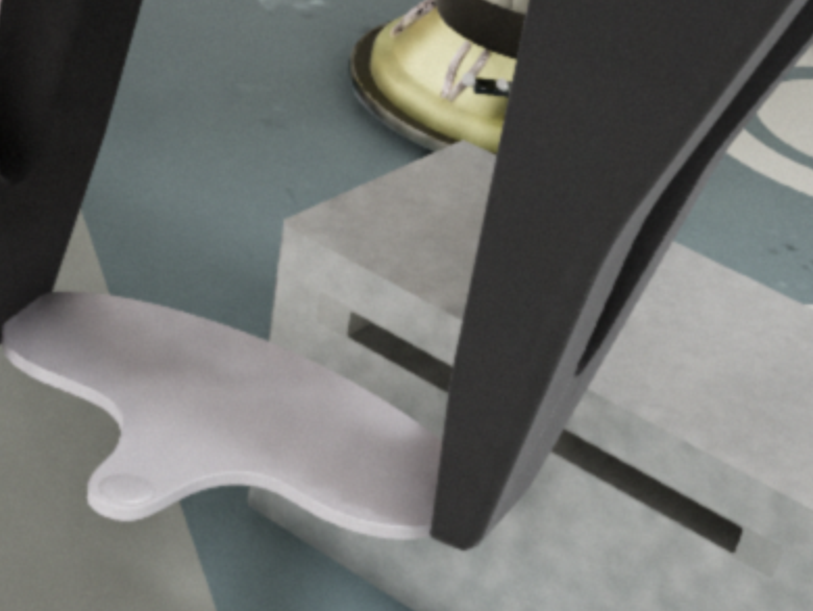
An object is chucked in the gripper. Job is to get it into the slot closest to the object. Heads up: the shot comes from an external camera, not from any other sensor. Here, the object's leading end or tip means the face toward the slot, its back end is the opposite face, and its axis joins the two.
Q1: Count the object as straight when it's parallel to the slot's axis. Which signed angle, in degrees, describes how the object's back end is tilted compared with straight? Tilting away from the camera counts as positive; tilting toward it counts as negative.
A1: -5°

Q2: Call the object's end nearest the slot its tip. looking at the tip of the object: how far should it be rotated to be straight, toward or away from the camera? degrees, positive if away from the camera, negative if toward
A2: -5°

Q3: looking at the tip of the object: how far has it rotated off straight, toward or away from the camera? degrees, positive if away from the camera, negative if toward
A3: +5°

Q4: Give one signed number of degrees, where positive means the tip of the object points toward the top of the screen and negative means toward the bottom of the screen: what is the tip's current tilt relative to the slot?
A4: 7

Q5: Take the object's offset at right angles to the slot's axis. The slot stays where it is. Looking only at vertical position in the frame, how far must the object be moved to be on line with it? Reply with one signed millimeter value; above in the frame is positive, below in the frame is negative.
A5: -16.0 mm

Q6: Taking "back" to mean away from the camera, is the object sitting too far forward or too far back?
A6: too far back

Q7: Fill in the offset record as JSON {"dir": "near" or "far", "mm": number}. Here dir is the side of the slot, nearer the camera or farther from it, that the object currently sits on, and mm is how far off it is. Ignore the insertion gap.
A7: {"dir": "far", "mm": 1.5}
